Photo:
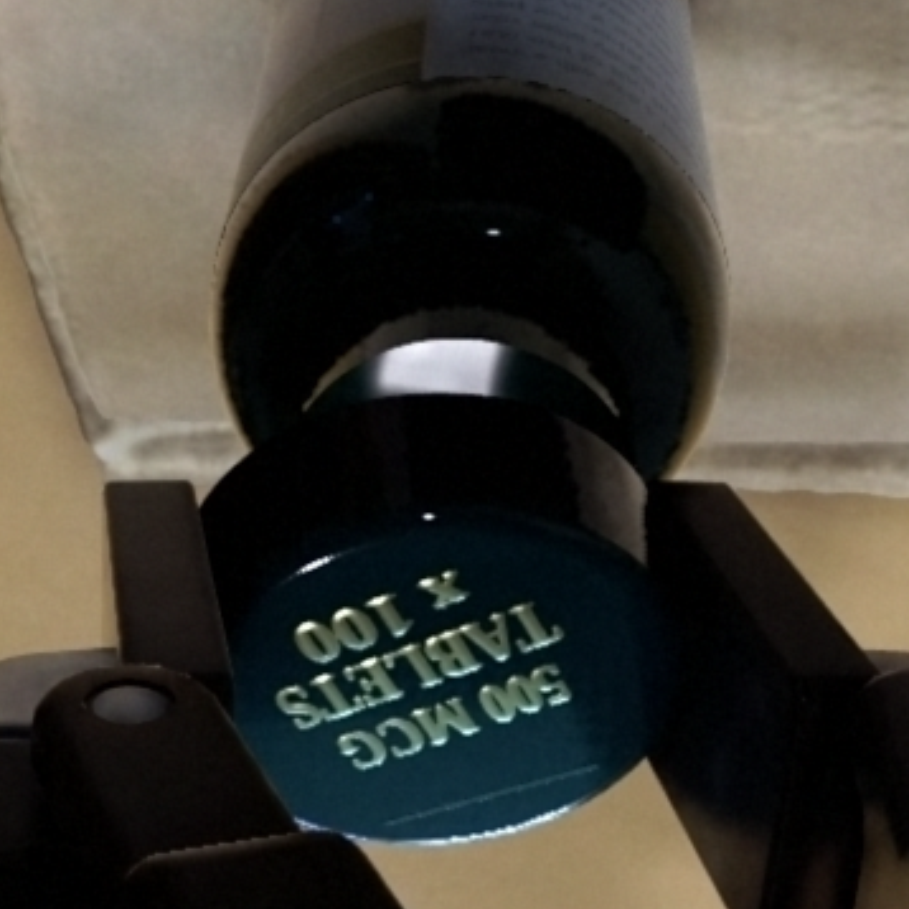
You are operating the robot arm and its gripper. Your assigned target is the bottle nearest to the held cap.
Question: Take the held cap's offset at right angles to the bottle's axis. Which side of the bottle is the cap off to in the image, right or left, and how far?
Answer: Left, 3.1 mm
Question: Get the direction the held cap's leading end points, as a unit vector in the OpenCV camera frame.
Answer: [0.01, -0.65, 0.76]
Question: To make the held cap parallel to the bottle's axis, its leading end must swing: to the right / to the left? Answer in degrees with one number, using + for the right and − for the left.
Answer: 8
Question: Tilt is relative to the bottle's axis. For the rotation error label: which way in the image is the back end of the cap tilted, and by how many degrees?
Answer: Right, 8°
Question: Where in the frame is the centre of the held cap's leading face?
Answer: x=417, y=569
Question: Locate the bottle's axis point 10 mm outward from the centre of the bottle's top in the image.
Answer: x=456, y=559
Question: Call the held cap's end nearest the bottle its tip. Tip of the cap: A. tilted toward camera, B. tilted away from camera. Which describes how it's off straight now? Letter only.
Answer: A
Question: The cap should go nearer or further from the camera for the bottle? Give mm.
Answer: Nearer, 1.0 mm.
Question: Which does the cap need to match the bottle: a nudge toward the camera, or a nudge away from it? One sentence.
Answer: It needs a nudge toward the camera.
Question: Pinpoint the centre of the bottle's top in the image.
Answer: x=458, y=488
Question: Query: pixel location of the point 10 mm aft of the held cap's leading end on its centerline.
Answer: x=430, y=659
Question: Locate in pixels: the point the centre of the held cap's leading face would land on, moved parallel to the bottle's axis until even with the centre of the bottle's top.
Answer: x=421, y=496
